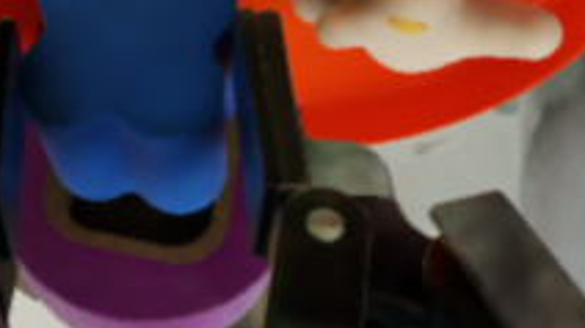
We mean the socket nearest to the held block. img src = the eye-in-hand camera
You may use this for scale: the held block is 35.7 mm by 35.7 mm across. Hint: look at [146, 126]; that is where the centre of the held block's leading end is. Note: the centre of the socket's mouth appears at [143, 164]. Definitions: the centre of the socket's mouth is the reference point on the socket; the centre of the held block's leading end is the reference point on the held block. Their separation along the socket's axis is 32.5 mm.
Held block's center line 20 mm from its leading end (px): [137, 85]
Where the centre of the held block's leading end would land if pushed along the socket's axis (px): [146, 178]

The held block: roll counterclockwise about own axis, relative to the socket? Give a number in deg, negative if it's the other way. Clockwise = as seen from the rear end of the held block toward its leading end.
1

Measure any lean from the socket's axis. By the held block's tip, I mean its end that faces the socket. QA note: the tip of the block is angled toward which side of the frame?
Right

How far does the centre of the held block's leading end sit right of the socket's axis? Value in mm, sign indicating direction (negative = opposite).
0.8

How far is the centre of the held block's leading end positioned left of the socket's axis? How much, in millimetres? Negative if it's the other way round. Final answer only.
-0.8

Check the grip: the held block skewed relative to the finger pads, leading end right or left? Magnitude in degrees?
3 degrees right

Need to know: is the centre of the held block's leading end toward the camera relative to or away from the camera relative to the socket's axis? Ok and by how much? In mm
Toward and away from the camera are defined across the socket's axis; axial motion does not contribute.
3.6 mm toward

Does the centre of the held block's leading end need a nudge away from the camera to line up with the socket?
Yes

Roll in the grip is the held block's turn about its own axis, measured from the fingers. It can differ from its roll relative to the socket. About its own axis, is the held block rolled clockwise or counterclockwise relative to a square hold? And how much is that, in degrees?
12 degrees clockwise
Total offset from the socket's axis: 3.7 mm
